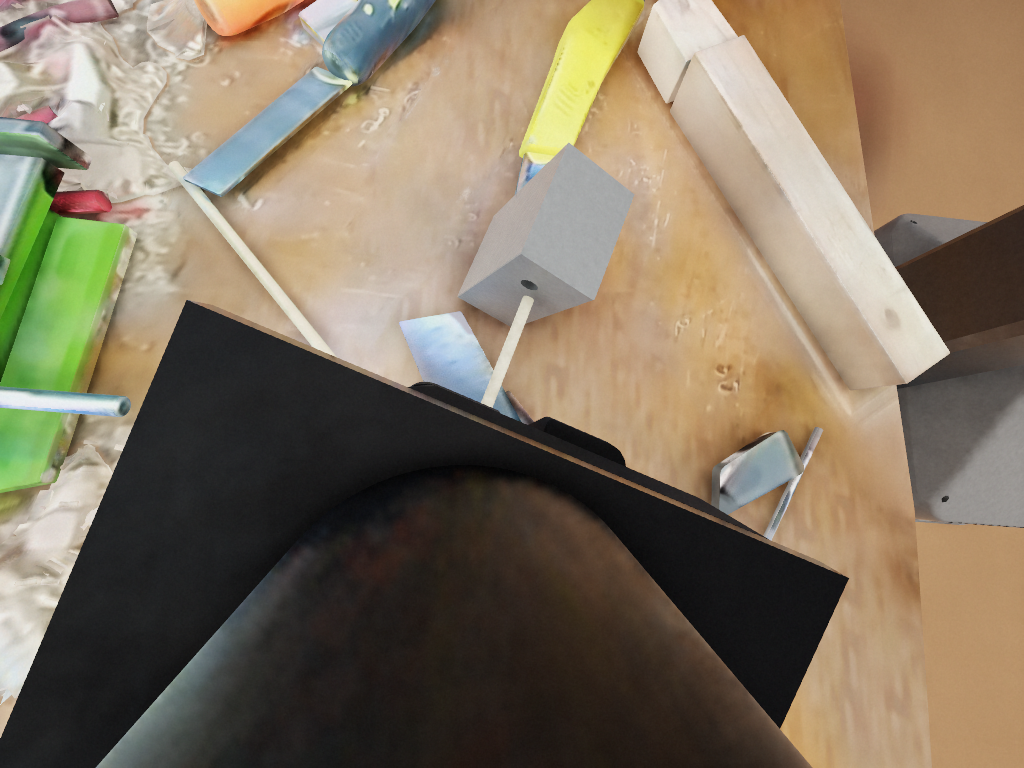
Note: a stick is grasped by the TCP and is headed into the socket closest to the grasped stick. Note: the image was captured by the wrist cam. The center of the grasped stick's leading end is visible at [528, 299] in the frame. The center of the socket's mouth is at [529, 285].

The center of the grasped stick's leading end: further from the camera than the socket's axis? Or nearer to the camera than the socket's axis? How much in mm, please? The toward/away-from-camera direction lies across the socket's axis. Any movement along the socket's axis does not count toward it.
further, 7.0 mm

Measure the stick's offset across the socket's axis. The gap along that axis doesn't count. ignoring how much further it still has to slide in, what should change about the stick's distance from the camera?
make it closer

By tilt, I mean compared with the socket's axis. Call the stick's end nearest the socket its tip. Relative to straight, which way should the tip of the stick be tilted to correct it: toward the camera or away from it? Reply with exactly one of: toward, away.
toward

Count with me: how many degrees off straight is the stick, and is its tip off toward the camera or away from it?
4 degrees, away from the camera.

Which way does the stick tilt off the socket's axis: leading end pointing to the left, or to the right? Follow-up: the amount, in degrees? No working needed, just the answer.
left, 1°
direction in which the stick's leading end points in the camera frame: [0.34, -0.90, 0.26]
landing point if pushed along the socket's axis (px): [530, 293]
